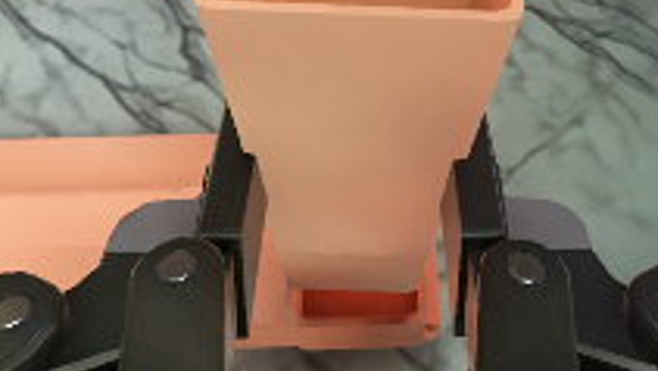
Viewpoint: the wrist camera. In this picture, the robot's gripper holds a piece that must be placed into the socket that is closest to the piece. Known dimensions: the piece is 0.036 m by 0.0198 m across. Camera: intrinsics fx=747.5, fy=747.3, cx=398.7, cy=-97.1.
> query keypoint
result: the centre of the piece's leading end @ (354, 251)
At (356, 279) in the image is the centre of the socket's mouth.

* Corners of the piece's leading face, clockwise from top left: (293, 212), (417, 216), (417, 292), (286, 288)
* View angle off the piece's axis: 12.0 deg
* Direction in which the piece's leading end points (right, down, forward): [-0.05, 0.60, 0.80]
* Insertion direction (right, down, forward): [0.00, 0.62, 0.78]
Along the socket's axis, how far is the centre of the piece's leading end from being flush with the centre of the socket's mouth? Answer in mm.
Unclear from nearly end-on: about 0 to 14 mm. A look from the side would settle it.
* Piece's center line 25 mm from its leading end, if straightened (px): (349, 226)
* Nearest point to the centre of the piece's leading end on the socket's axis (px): (354, 270)
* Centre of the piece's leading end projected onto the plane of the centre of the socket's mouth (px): (355, 260)
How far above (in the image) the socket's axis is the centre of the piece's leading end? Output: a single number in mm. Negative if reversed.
4.9
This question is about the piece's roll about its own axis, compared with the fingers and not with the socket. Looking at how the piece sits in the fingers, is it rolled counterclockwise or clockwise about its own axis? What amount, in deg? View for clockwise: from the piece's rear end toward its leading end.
1.7 deg clockwise
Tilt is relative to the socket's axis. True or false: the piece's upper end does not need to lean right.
true
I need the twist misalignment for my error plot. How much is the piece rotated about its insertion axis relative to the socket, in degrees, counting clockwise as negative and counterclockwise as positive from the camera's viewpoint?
-2.7°
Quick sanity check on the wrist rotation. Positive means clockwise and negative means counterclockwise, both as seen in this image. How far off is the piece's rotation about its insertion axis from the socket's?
2.7°
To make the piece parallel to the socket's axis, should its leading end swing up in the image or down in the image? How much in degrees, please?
1.5 deg down
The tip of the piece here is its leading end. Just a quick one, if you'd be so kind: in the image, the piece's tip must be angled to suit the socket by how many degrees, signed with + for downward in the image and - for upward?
+1.5°
